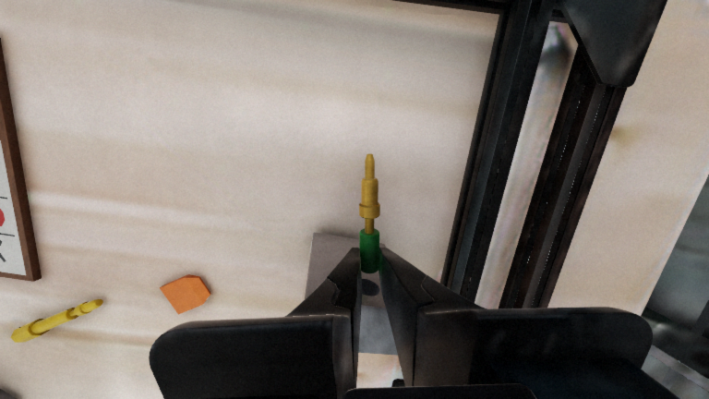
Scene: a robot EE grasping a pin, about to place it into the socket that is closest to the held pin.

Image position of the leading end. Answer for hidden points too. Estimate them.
(369, 268)
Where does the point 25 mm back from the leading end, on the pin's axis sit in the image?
(369, 221)
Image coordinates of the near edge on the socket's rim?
(364, 294)
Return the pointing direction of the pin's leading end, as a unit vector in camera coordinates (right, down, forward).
[0.02, 0.96, 0.28]
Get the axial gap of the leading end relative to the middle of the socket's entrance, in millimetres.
12
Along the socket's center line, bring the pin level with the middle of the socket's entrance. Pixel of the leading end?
(363, 288)
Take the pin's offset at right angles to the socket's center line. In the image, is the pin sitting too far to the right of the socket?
No
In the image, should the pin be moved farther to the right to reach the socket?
Yes
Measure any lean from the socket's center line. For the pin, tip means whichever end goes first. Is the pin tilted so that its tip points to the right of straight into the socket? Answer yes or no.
yes
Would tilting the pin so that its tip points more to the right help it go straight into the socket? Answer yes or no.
no
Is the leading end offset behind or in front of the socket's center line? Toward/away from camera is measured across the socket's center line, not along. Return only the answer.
In front
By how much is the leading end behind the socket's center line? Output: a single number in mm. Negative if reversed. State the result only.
-3
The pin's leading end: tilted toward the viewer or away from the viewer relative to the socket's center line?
Away
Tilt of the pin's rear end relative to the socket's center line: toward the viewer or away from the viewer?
Toward
